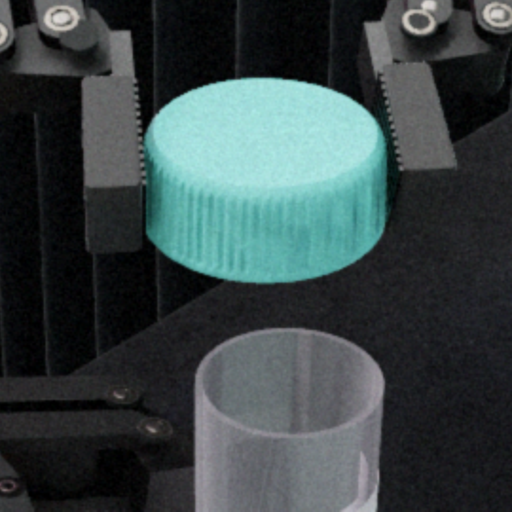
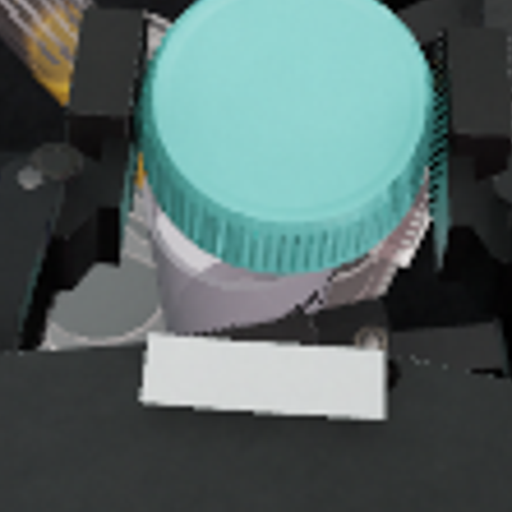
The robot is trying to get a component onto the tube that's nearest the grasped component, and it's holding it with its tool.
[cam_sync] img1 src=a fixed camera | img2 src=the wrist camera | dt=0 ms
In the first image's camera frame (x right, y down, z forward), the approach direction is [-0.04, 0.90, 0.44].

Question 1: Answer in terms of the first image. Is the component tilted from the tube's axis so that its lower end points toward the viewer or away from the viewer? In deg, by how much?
3 deg away
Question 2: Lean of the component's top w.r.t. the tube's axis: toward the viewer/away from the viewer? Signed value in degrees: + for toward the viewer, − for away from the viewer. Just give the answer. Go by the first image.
+3
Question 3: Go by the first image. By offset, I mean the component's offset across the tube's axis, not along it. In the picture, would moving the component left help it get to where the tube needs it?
No
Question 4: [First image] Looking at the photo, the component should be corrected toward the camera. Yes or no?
Yes
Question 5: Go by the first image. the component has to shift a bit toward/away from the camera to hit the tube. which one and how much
toward, 1.3 mm
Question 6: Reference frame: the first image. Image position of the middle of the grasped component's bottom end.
(264, 215)
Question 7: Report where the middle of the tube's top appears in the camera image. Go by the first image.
(289, 379)
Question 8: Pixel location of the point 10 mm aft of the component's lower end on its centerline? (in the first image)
(265, 153)
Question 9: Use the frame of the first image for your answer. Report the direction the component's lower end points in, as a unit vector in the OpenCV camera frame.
[-0.04, 0.87, 0.48]
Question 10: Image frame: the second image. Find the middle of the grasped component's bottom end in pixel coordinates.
(284, 140)
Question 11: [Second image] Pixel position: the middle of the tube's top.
(247, 191)
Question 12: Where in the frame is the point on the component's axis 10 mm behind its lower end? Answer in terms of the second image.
(288, 108)
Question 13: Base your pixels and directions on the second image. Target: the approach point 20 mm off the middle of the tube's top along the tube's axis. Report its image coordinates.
(250, 143)
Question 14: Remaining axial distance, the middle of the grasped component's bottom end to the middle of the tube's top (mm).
27.1 mm
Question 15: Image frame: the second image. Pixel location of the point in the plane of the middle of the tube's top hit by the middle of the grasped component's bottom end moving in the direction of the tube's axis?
(276, 207)
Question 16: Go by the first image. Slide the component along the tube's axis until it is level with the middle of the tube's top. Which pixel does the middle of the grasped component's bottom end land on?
(261, 374)
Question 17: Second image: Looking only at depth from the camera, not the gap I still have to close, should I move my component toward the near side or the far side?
Toward the far side.
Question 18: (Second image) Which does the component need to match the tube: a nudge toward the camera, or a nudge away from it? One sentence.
It needs a nudge away from the camera.
